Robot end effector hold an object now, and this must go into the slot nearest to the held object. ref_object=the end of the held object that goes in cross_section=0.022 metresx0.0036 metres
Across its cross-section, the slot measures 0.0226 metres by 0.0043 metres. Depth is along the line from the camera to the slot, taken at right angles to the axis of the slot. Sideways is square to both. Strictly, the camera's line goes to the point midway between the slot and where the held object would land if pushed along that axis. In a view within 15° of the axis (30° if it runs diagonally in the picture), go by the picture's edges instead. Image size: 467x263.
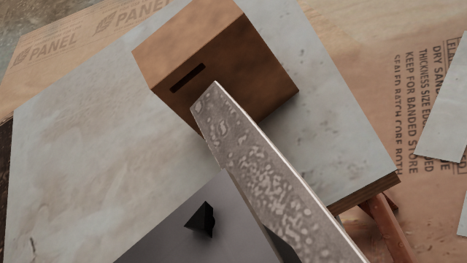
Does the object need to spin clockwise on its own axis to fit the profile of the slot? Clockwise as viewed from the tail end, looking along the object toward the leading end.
yes
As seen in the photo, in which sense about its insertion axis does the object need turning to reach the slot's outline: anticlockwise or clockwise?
clockwise
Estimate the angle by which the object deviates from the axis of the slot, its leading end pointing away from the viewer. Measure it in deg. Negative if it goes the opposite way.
1
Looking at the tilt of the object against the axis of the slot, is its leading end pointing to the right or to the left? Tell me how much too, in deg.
2 degrees left
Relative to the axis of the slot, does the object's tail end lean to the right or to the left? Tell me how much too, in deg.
2 degrees right
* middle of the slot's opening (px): (187, 78)
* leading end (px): (203, 95)
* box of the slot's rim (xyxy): [168, 62, 206, 93]
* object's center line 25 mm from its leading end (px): (223, 124)
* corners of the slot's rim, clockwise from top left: (168, 89), (201, 62), (206, 67), (173, 93)
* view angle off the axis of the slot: 38 degrees
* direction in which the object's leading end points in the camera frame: [-0.41, -0.57, 0.71]
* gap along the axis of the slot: 19.1 mm
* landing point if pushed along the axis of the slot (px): (191, 75)
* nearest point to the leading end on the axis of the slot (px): (199, 98)
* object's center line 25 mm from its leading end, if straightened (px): (222, 125)
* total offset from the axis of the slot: 2.4 mm
